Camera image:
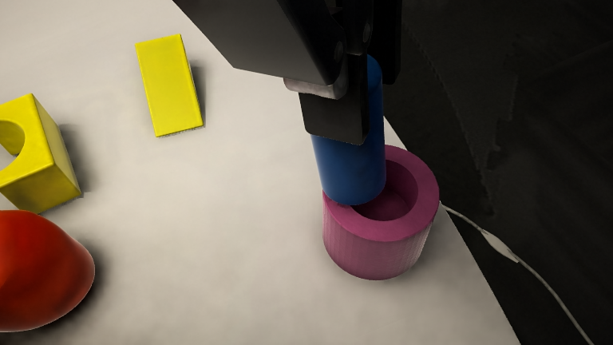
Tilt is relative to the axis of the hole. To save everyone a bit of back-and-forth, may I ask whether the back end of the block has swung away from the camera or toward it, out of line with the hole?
Away
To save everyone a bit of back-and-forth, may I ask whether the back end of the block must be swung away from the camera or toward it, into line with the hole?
Toward
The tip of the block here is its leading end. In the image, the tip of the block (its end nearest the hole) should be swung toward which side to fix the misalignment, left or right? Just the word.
left
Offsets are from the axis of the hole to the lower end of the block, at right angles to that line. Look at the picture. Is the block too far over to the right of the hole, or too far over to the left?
left
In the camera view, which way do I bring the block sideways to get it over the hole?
To the right
